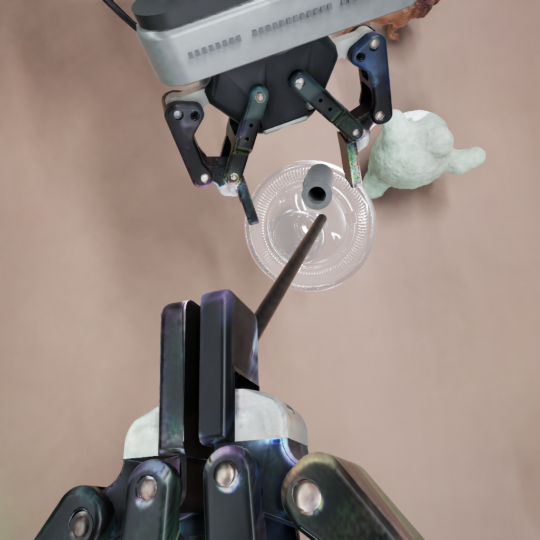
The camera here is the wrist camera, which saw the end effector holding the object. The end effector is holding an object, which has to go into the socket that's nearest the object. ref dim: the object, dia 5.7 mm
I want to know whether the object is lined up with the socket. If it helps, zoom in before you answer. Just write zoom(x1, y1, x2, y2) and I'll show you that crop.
zoom(280, 150, 380, 250)
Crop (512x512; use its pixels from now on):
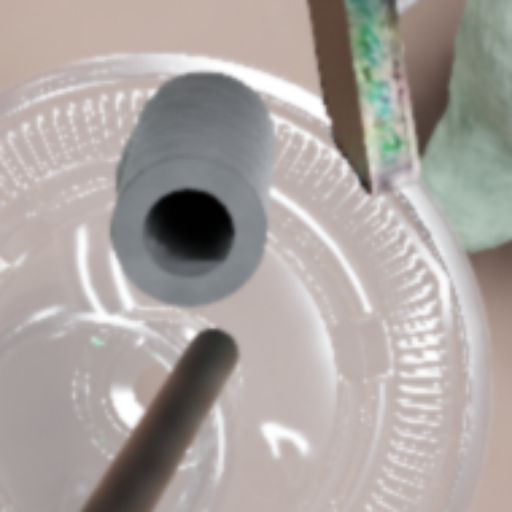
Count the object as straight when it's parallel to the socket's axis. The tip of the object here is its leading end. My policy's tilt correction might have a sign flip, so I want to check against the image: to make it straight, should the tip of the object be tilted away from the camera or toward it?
The tip should be tilted toward the camera.
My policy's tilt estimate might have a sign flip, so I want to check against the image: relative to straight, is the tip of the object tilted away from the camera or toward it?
The tip is tilted away from the camera.
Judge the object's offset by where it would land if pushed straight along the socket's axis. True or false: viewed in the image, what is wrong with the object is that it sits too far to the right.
True
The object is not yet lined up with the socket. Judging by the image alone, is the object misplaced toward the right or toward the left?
Toward the right
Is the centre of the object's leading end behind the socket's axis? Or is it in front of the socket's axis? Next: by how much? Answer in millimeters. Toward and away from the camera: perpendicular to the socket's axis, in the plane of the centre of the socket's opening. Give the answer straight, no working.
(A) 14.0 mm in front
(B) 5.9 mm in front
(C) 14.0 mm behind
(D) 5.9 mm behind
D
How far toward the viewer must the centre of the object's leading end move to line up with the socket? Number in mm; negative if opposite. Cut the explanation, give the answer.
5.9
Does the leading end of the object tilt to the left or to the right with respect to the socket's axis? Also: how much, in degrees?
right, 7°
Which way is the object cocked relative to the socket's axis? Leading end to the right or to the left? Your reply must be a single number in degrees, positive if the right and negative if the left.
7
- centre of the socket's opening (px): (188, 233)
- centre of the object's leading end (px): (213, 353)
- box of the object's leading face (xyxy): [187, 328, 239, 378]
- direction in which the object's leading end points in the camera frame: [0.24, -0.34, 0.91]
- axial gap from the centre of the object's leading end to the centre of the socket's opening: 24.8 mm
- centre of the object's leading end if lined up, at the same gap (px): (177, 298)
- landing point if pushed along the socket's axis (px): (221, 285)
